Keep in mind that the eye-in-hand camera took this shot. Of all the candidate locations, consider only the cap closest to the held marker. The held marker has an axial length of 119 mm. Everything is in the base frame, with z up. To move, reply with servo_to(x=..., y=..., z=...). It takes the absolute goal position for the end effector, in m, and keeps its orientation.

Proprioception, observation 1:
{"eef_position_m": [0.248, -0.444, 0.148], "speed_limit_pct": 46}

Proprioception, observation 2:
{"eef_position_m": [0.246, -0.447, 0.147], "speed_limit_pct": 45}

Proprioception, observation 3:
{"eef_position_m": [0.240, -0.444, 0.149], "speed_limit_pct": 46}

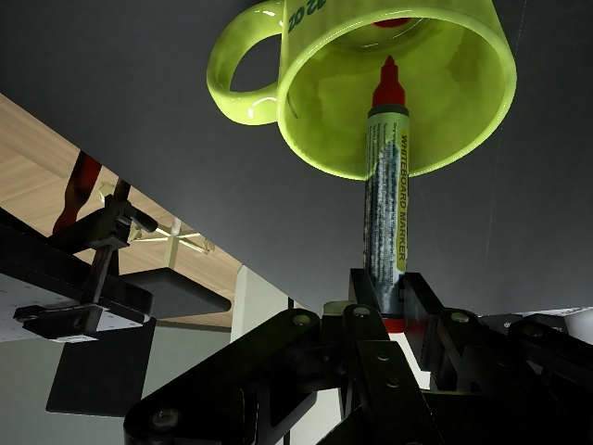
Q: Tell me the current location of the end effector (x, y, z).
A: [0.240, -0.444, 0.149]

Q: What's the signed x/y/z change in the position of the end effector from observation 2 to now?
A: [-0.006, 0.003, 0.002]
